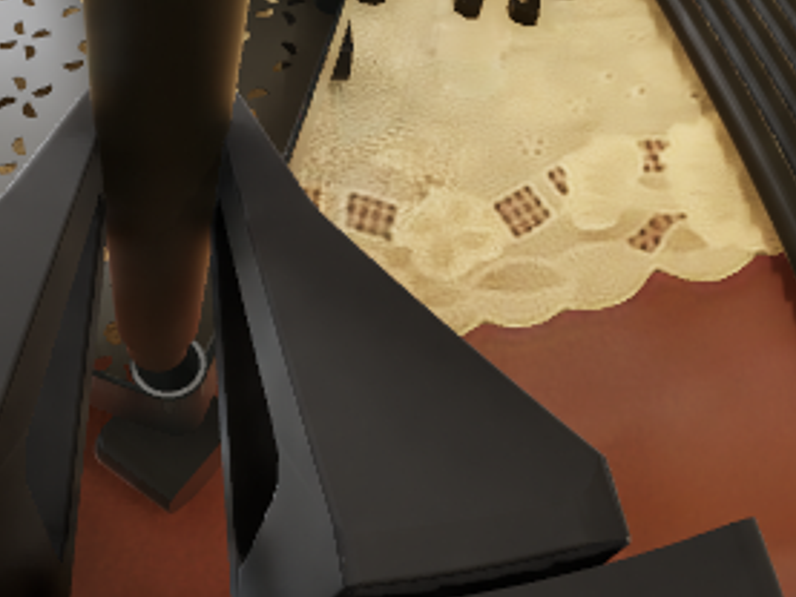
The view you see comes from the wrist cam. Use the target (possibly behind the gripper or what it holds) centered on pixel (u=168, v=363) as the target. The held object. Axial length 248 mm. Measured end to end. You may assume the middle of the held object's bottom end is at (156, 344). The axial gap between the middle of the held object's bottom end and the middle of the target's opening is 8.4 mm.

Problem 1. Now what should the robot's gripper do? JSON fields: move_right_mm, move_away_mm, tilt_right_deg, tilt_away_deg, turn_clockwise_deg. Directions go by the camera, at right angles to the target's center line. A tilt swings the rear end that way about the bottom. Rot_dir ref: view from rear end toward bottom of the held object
{"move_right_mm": 1.7, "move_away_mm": -1.9, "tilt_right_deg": -3, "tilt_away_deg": 6, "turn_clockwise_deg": 0}
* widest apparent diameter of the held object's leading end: 61 px
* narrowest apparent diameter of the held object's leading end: 55 px
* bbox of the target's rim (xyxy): [137, 337, 198, 390]
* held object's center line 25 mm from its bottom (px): (157, 308)
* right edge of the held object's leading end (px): (187, 340)
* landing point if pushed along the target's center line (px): (159, 357)
